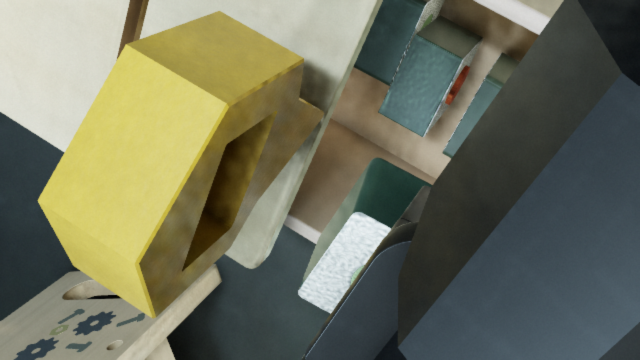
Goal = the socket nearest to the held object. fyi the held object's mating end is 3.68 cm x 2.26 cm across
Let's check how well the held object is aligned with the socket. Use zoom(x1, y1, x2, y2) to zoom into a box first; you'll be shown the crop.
zoom(130, 30, 460, 360)
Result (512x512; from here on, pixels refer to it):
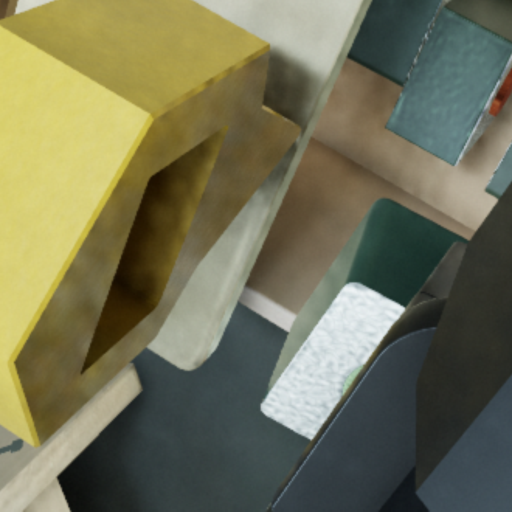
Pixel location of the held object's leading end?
(315, 303)
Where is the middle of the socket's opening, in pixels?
(154, 249)
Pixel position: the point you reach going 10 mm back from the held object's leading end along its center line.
(369, 331)
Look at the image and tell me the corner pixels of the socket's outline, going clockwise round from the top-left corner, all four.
(149, 177), (231, 121), (159, 305), (78, 377)
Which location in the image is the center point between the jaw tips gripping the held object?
(417, 335)
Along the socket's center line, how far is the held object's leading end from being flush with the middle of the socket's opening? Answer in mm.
26.3 mm
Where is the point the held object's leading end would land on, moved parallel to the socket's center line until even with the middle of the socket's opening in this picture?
(181, 222)
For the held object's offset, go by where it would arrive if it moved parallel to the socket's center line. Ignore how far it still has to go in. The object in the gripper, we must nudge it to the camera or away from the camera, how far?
To the camera, 5.0 mm.
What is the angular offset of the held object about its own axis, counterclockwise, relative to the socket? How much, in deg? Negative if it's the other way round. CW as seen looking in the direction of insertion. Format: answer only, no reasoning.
9
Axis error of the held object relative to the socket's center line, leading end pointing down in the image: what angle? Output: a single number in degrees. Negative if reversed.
4
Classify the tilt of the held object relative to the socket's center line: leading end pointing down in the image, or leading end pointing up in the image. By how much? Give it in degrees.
Down, 4 degrees
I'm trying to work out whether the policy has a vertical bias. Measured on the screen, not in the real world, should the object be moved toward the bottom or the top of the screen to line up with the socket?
Bottom
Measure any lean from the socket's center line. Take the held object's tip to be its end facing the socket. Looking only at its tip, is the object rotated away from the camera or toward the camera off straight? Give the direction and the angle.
Toward the camera, 13°
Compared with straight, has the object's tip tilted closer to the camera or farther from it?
Closer to the camera.
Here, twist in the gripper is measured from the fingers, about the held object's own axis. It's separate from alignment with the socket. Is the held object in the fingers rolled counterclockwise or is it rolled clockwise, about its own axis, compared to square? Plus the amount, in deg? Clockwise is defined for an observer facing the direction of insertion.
Counterclockwise, 9 degrees
